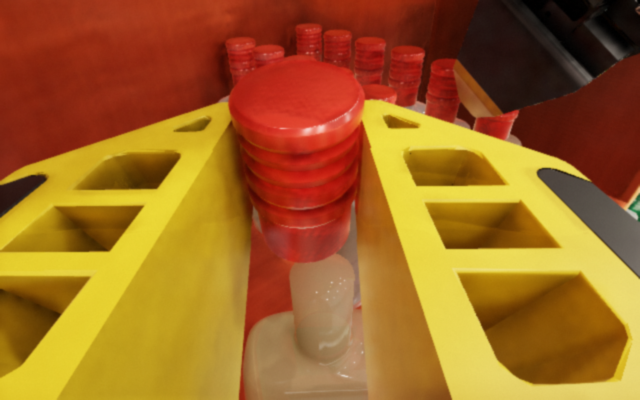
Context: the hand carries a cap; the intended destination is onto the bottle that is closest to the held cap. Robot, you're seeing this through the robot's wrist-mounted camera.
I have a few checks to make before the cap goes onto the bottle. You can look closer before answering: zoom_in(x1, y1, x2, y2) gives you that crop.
zoom_in(140, 30, 510, 400)
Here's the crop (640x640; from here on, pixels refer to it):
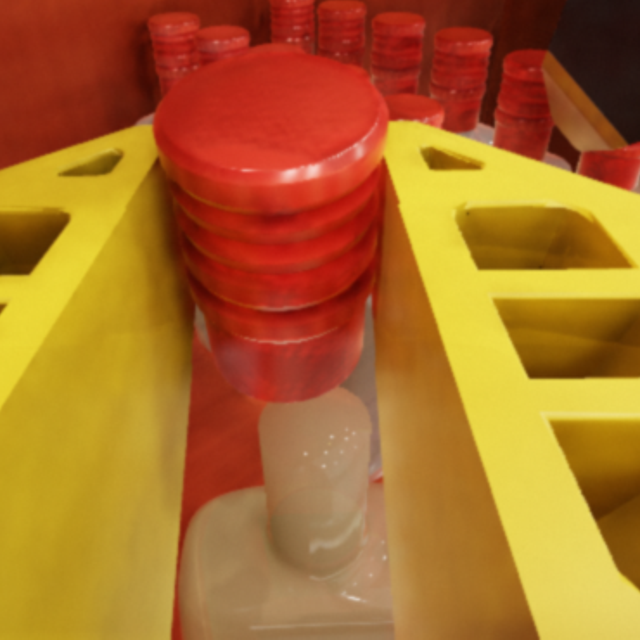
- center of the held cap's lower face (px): (287,340)
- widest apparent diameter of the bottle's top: 113 px
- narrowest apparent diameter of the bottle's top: 88 px
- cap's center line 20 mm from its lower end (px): (279,233)
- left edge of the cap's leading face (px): (212,344)
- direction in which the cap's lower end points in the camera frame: [0.02, 0.67, 0.74]
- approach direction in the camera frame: [0.02, 0.78, 0.62]
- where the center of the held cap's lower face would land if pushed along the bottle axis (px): (293,437)
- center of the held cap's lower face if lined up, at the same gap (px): (312,327)
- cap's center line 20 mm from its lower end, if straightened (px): (280,216)

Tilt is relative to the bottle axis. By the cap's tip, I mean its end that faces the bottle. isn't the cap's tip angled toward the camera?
no

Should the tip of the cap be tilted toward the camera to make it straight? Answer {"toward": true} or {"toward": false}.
{"toward": true}

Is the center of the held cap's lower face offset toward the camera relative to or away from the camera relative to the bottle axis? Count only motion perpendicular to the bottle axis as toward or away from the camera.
toward

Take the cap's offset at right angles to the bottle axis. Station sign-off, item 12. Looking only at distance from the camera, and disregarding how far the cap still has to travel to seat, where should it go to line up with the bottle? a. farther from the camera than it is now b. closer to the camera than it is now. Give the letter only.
a
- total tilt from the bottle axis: 10°
